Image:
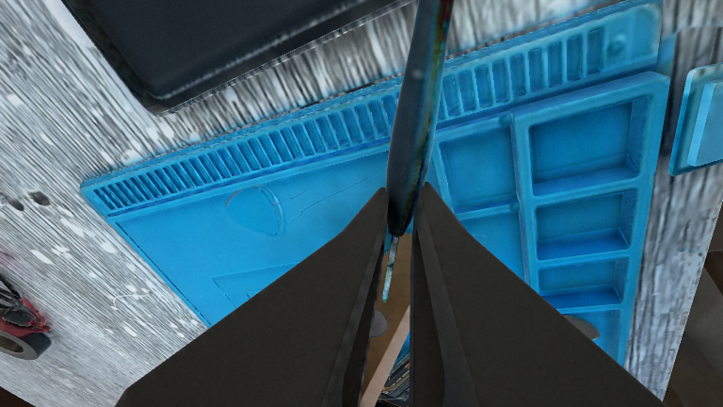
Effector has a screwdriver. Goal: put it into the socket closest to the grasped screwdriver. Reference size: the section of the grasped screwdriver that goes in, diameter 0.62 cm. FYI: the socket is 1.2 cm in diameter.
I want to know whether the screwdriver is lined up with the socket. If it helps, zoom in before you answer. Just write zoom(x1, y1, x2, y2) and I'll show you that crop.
zoom(330, 200, 480, 350)
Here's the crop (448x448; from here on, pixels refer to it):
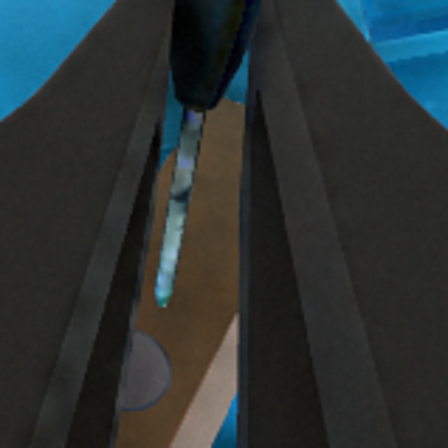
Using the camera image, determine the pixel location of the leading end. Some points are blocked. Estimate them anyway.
(161, 305)
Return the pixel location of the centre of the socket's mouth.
(124, 367)
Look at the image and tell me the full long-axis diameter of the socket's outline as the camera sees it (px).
89 px
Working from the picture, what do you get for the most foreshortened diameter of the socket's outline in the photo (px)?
77 px
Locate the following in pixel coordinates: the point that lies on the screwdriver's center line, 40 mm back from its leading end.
(205, 50)
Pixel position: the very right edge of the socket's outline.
(168, 377)
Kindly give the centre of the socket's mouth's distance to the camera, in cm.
13.5 cm
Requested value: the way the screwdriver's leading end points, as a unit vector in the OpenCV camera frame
[-0.07, 0.83, 0.55]
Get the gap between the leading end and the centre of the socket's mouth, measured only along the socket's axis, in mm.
15.5 mm
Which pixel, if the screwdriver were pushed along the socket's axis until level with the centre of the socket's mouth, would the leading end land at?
(147, 377)
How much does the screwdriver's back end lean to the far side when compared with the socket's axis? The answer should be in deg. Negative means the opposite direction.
1
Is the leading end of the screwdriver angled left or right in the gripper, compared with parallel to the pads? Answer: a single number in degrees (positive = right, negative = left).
-3
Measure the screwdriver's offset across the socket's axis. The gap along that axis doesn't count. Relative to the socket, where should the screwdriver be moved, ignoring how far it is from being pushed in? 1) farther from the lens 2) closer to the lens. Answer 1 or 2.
1
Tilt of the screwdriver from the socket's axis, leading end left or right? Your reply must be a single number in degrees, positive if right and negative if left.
1
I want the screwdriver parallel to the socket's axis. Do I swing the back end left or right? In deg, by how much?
Right, 1°
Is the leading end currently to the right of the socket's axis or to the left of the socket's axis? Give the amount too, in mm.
Right, 3.3 mm
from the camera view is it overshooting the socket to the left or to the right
to the right
